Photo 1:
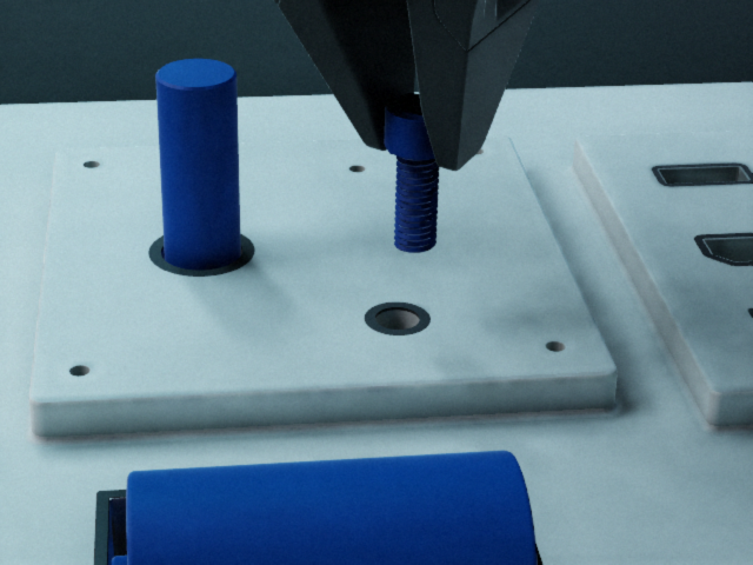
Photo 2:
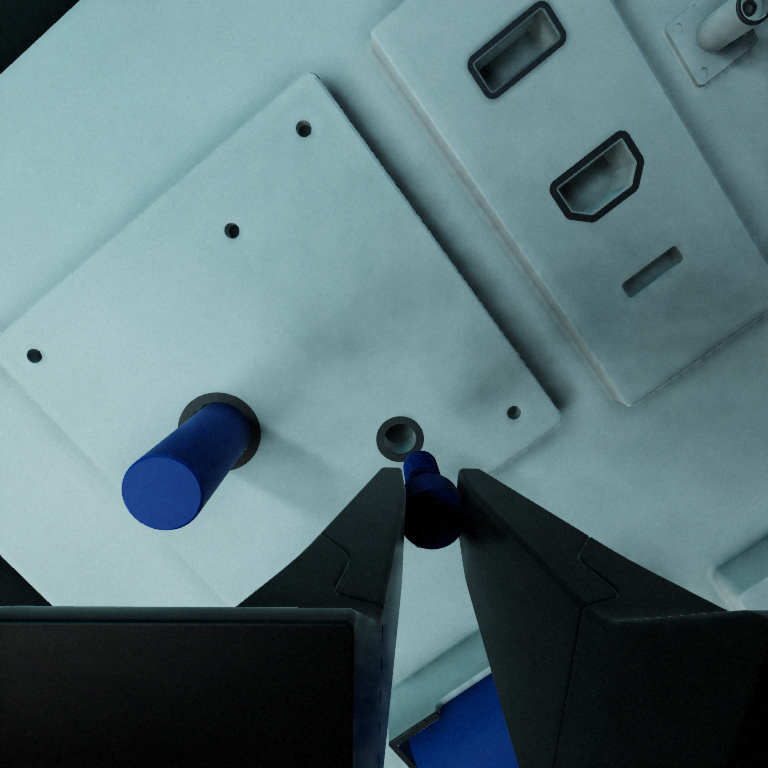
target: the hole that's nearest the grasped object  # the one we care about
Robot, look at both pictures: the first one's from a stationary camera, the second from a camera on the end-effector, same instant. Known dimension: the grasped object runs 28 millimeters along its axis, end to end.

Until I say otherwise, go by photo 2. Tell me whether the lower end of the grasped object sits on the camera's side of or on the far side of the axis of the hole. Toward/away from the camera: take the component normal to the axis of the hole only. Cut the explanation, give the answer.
far side

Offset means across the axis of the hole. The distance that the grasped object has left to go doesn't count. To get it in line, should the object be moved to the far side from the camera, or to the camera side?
To the camera side, 1 mm.
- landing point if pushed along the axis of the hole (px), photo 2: [414, 441]
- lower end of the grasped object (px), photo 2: [419, 465]
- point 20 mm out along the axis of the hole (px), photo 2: [404, 465]
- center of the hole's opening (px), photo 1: [397, 318]
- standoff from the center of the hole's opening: 18 mm
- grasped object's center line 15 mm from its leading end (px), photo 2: [426, 491]
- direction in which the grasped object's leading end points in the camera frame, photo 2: [-0.02, -0.21, 0.98]
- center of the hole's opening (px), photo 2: [400, 439]
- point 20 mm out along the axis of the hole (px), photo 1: [399, 228]
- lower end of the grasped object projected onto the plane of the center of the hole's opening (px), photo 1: [412, 325]
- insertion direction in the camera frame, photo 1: [-0.02, 0.87, 0.49]
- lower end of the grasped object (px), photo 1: [415, 243]

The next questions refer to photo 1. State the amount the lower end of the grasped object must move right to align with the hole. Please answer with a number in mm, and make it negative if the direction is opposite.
-3

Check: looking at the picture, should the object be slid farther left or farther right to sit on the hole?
Farther left
